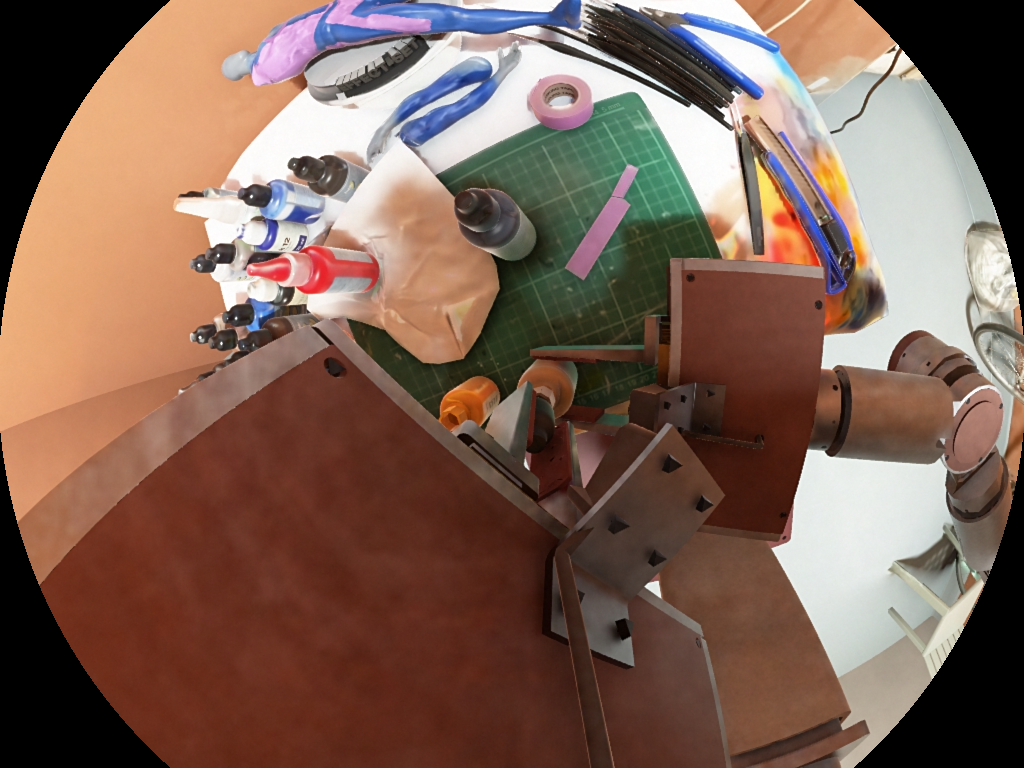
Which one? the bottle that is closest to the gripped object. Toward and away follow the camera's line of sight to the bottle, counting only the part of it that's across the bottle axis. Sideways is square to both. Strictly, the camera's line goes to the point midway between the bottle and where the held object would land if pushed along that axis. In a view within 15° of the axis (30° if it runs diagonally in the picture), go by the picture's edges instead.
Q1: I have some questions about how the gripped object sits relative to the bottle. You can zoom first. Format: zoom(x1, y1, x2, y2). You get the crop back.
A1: zoom(490, 370, 590, 470)
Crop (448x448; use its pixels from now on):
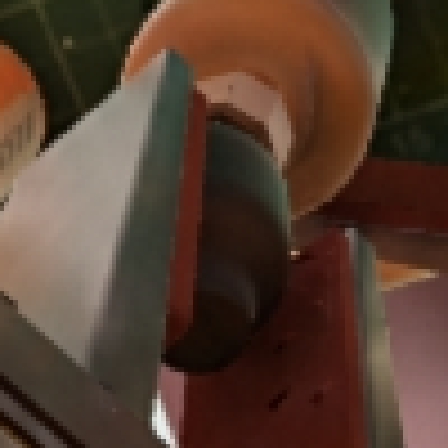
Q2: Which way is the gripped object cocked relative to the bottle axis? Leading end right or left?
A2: Left
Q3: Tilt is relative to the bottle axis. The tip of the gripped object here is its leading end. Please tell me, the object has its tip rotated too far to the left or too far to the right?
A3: Too far to the left.
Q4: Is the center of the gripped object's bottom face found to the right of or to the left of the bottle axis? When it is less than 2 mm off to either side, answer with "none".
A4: none
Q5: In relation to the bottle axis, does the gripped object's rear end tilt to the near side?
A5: No
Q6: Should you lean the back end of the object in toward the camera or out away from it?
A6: toward
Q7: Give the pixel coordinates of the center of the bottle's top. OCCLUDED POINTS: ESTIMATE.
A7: (216, 162)
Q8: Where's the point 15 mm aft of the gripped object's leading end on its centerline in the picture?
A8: (197, 269)
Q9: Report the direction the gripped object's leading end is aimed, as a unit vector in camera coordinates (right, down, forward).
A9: [0.05, -0.36, 0.93]
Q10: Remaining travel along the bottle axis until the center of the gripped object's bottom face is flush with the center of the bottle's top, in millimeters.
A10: 15.8 mm
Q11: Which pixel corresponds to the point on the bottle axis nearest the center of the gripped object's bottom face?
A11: (194, 205)
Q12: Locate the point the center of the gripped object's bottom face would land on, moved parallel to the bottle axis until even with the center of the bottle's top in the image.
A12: (218, 160)
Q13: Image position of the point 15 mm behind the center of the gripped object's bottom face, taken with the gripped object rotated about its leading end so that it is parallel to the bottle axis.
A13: (172, 250)
